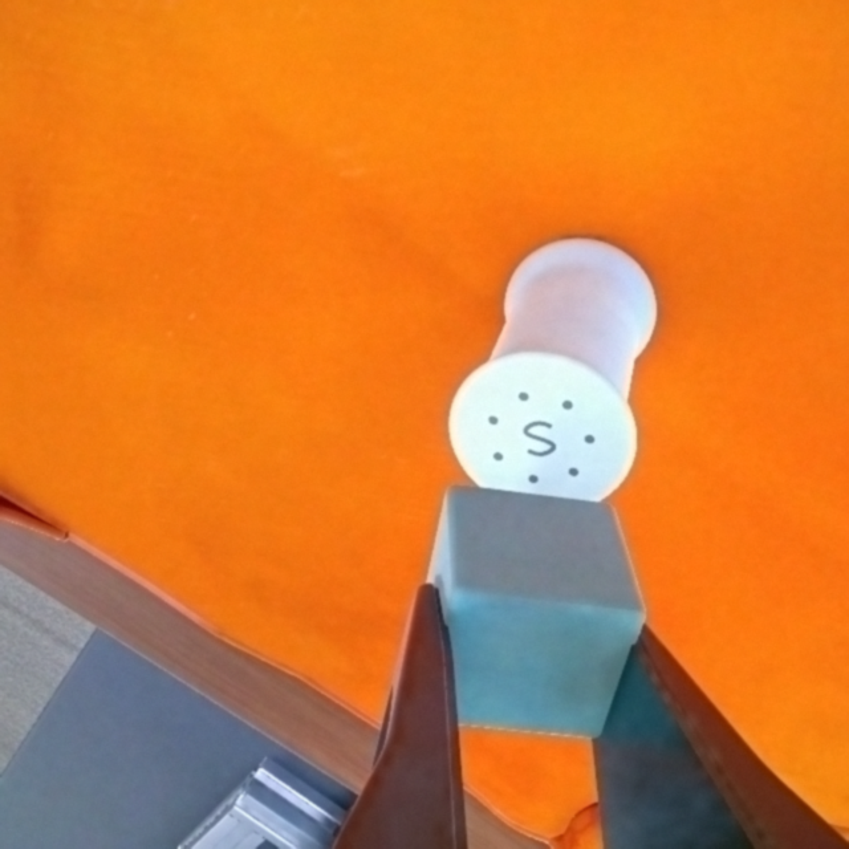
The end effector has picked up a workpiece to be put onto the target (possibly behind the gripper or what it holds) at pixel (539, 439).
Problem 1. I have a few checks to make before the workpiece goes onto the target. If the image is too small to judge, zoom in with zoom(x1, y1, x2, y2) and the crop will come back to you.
zoom(240, 240, 740, 740)
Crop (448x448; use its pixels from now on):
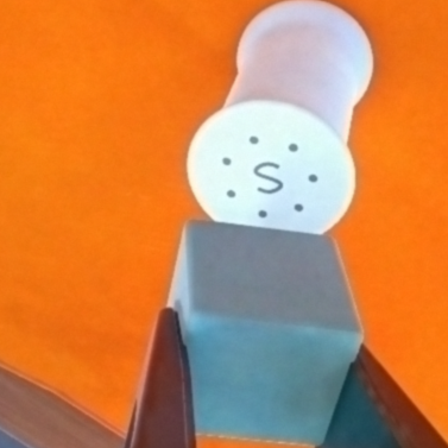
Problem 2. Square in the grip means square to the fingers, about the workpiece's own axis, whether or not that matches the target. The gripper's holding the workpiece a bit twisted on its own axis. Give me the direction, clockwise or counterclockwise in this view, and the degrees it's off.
Clockwise, 1.5°
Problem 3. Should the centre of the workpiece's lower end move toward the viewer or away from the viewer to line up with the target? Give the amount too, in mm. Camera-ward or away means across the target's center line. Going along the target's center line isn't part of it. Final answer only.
Toward, 8.7 mm
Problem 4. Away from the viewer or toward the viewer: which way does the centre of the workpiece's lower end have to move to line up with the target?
Toward
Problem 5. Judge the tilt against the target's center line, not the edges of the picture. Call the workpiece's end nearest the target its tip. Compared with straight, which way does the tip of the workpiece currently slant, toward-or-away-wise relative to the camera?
Away from the camera
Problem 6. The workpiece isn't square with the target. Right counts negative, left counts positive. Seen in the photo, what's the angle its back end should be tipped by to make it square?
15.4°
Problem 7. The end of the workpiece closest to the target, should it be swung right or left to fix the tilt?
It should be swung right.
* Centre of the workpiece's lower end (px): [246, 281]
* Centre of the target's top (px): [268, 178]
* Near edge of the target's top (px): [289, 105]
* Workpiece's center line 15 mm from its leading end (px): [255, 347]
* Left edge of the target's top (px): [186, 154]
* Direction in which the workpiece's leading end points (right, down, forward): [-0.02, -0.53, 0.85]
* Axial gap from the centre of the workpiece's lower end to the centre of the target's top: 17.7 mm
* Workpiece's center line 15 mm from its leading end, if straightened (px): [227, 344]
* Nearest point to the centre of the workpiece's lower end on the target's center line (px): [250, 237]
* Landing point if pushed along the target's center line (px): [263, 219]
